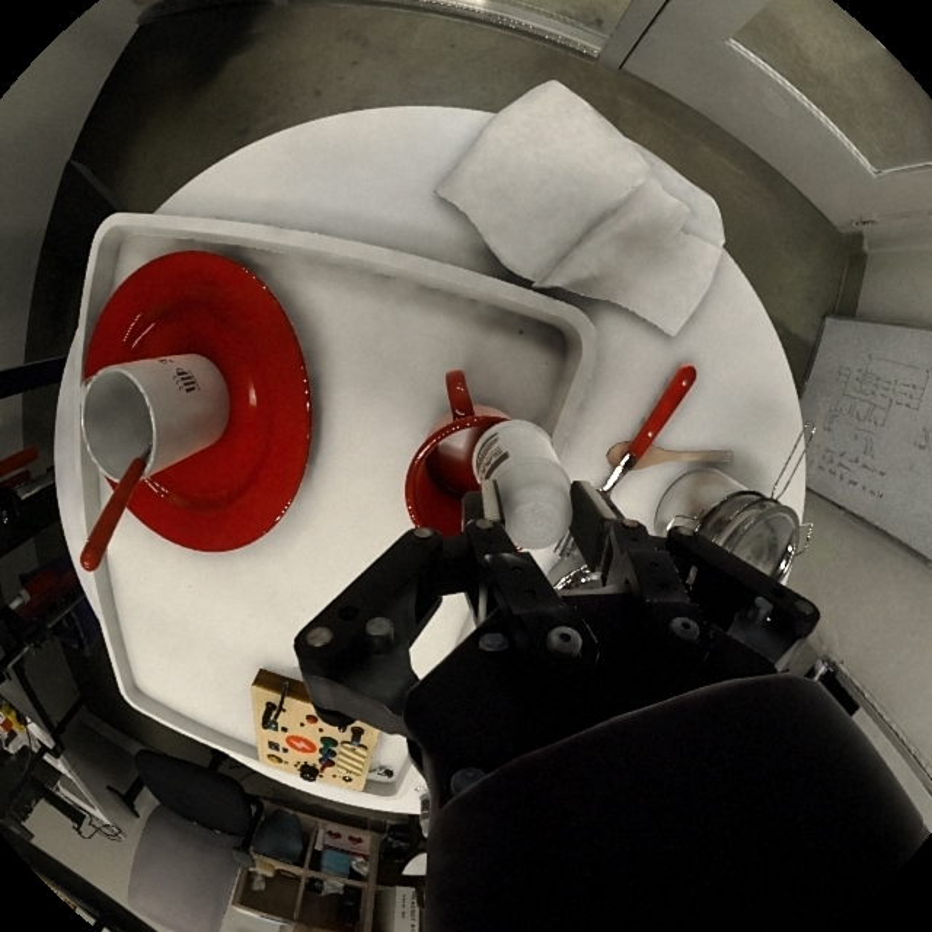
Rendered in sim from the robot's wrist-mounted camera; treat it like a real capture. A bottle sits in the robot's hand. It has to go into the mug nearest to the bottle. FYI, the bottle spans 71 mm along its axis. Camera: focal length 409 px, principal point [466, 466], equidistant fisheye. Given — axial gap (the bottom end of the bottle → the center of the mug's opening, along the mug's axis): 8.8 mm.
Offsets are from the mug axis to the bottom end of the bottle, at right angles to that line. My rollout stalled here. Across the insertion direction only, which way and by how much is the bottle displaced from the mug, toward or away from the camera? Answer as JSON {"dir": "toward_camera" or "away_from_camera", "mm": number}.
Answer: {"dir": "toward_camera", "mm": 18.2}

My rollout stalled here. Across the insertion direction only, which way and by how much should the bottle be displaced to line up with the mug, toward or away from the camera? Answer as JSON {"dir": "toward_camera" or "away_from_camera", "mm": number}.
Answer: {"dir": "away_from_camera", "mm": 18.2}

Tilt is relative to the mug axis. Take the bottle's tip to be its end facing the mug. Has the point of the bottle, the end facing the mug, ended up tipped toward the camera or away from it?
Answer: Toward the camera

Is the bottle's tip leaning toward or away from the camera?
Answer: It's leaning toward the camera.

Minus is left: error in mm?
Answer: 21.5 mm

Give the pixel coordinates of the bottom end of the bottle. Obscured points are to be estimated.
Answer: [514, 460]

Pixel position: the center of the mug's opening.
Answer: [484, 495]

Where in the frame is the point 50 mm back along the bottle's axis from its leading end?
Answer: [530, 500]

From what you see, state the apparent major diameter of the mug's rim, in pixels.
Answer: 139 px

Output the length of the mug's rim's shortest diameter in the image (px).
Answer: 128 px

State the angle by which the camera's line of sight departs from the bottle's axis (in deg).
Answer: 22°

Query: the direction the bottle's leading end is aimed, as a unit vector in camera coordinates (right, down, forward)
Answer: [-0.03, -0.35, 0.93]

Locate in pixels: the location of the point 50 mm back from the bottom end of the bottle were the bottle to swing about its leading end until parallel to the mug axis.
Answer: [529, 495]

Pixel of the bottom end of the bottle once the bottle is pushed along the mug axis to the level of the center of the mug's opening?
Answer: [512, 455]
